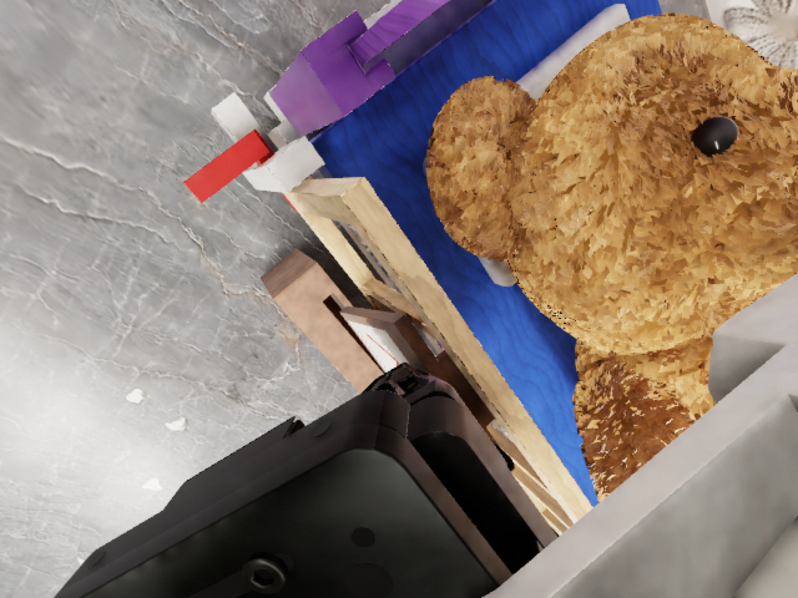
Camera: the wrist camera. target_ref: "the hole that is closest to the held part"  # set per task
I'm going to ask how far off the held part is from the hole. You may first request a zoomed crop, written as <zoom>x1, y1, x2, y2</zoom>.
<zoom>260, 200, 480, 420</zoom>
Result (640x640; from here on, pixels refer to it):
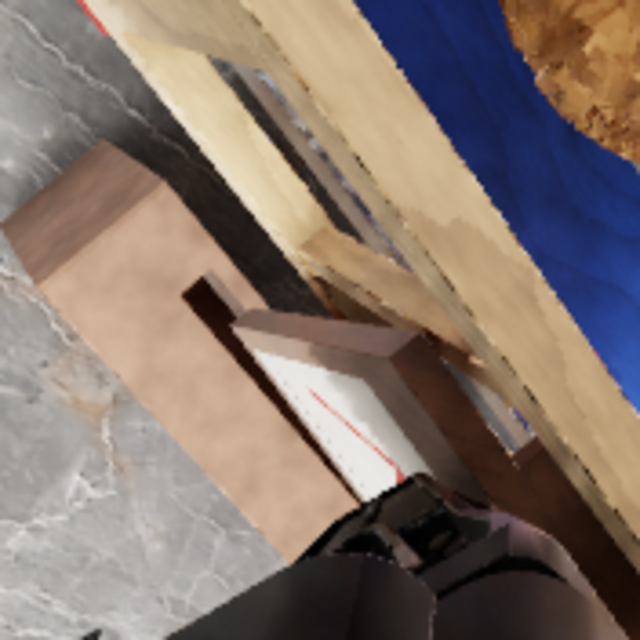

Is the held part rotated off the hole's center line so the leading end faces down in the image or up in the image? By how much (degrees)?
12° down

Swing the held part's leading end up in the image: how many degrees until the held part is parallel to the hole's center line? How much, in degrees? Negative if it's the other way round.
12

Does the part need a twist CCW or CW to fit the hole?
It needs a 4° twist CCW.

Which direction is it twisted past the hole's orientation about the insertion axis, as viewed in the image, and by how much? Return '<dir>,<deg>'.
clockwise,4

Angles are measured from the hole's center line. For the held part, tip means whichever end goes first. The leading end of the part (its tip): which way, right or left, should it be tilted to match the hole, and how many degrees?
Left, 2°

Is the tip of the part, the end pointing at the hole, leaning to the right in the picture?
Yes

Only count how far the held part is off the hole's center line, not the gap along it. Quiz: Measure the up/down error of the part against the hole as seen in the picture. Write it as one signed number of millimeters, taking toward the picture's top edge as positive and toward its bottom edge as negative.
-3 mm

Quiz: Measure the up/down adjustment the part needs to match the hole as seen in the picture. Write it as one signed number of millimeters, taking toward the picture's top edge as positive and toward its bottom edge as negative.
+3 mm
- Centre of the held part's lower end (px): (359, 474)
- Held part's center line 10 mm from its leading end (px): (377, 483)
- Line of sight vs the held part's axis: 20°
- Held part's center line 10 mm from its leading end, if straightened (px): (380, 495)
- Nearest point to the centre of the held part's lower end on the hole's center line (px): (352, 459)
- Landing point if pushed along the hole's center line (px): (320, 435)
